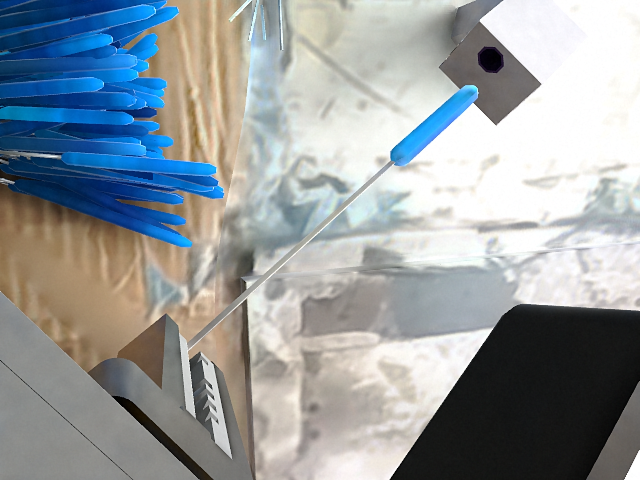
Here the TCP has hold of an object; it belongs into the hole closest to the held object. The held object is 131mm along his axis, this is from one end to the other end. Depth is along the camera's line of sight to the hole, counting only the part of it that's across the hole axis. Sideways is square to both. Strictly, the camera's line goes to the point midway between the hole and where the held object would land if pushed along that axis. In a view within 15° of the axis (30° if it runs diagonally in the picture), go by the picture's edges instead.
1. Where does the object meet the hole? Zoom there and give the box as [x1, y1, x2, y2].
[380, 0, 590, 210]
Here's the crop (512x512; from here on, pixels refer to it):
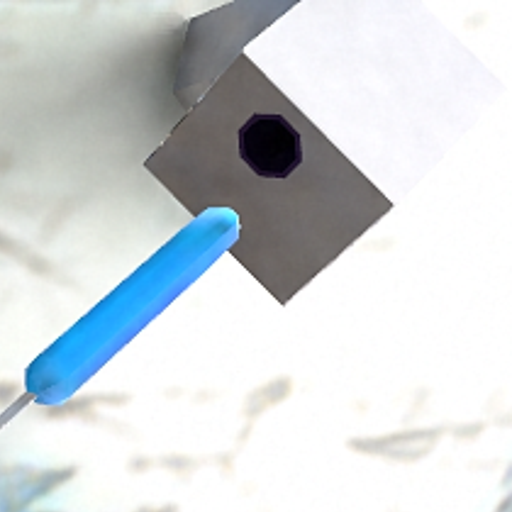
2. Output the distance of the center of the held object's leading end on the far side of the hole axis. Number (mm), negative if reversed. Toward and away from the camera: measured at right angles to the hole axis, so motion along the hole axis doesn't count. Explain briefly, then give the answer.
Leading end at [228, 219], hole at [269, 146]
Gap along the axis ≈ 31.2 mm
Pushed straight in, it lands at [336, 117]
Its miss has a component of 68.9 px toward the camera
Scale that way ≈ 6.36 px/mm
Offset = 68.9 / 6.36 = 10.8 mm
Answer: -10.8
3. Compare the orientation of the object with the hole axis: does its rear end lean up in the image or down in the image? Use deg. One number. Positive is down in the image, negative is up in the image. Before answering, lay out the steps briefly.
Leading end at [228, 219]
30 mm back along its center line: [103, 331]
If it were straight, that would be at [104, 335]
The difference has a component of 3.1 px up in the image
At about 8.68 px/mm, that's 3.1 / 8.68 = 0.4 mm
Its rear end leans asin(0.4 / 30) = 1° that way, so its leading end points down in the image
Answer: -1
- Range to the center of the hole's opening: 24.3 cm
